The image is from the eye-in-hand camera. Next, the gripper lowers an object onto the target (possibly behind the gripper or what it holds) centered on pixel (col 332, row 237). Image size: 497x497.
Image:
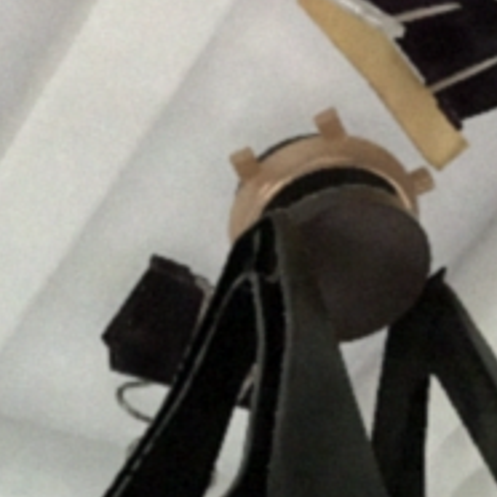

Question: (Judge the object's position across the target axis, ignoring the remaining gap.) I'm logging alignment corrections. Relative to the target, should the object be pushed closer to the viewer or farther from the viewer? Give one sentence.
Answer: It should be pushed farther from the viewer.
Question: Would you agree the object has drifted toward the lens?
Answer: Yes
